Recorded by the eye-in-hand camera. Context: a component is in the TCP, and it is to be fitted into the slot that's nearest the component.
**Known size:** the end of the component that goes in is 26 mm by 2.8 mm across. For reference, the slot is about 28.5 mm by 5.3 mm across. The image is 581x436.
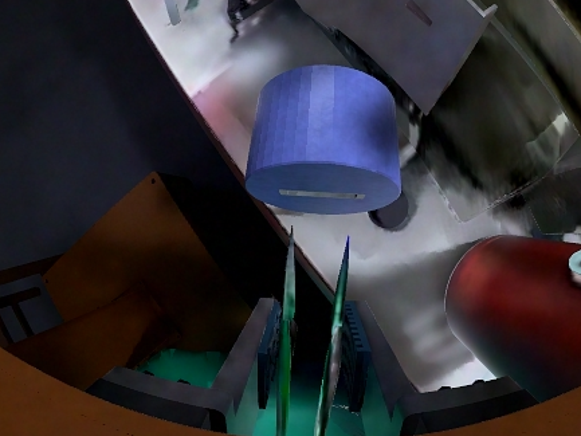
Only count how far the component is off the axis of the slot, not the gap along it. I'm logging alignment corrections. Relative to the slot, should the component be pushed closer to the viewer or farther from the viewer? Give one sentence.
It should be pushed closer to the viewer.
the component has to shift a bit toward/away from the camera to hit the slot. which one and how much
toward, 7.8 mm
